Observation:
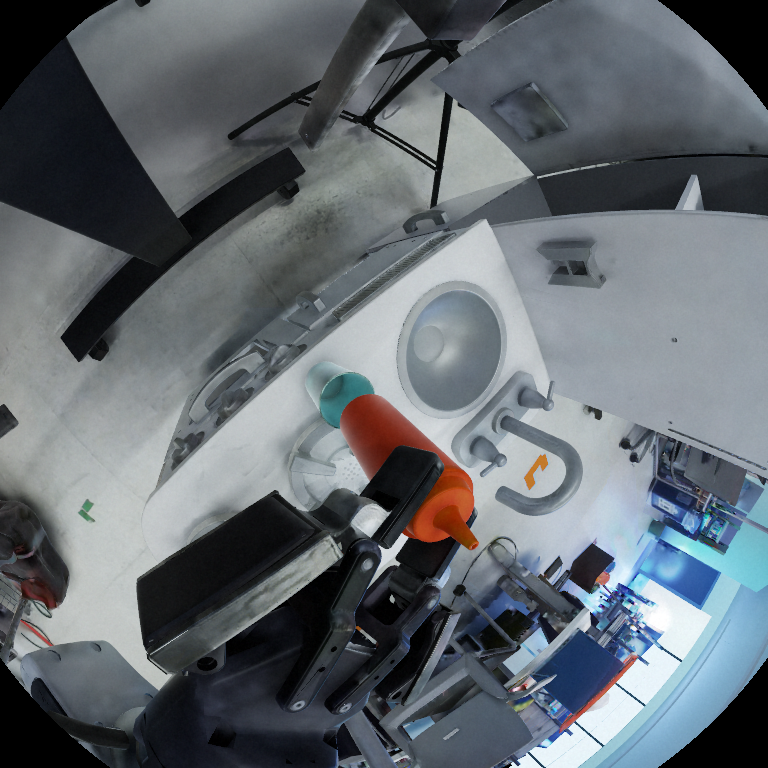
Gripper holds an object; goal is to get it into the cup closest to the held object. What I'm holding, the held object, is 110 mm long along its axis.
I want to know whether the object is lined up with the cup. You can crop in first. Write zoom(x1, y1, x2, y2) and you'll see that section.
zoom(270, 250, 550, 530)
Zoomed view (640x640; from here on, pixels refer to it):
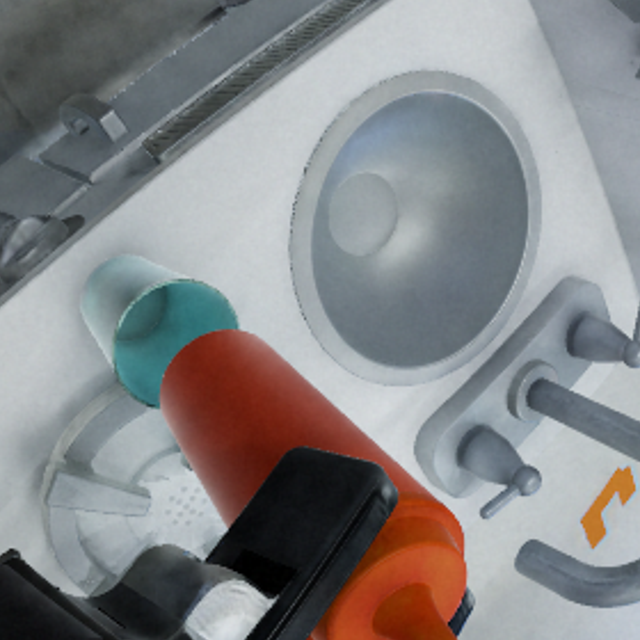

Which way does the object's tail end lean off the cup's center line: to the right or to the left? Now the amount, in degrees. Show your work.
Leading end at [221, 388]
50 mm back along its center line: [299, 486]
If it were straight, that would be at [316, 471]
The difference has a component of 16.3 px to the left
At about 4.36 px/mm, that's 16.3 / 4.36 = 3.7 mm
Its tail end leans asin(3.7 / 50) = 4° that way, so its leading end points to the right
Answer: 4 degrees left

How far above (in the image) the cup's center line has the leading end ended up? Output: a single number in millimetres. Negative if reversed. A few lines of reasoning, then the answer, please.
Leading end at [221, 388], cup at [178, 346]
Gap along the axis ≈ 60.6 mm
Pushed straight in, it lands at [150, 325]
Its miss has a component of 24.8 px toward the top of the picture
Scale that way ≈ 2.81 px/mm
Offset = 24.8 / 2.81 = 8.8 mm
Answer: 8.8

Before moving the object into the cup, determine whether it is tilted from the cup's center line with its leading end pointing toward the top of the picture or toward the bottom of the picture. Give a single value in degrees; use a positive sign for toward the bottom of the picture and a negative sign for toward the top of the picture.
-3
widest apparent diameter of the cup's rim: 131 px
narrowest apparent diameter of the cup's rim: 117 px
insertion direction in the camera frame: [-0.44, -0.25, 0.86]
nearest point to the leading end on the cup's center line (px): [254, 412]
